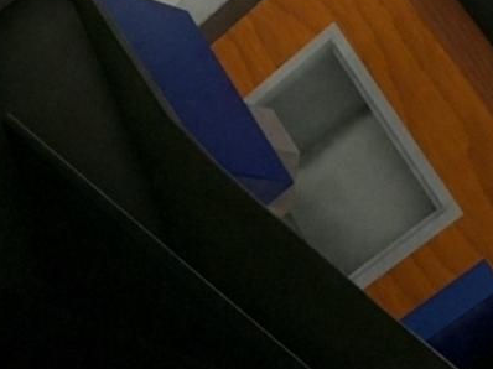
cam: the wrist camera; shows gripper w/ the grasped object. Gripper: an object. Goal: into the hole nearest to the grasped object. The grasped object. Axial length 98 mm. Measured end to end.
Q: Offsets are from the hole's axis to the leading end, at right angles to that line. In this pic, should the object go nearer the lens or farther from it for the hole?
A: Nearer
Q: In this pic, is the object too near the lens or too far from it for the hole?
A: Too far
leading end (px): [239, 171]
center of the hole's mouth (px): [305, 185]
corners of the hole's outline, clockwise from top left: [187, 163], [330, 42], [442, 210], [280, 331]
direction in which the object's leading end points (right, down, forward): [0.58, 0.16, 0.80]
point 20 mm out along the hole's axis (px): [240, 172]
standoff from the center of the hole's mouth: 16 mm
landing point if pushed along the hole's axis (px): [292, 182]
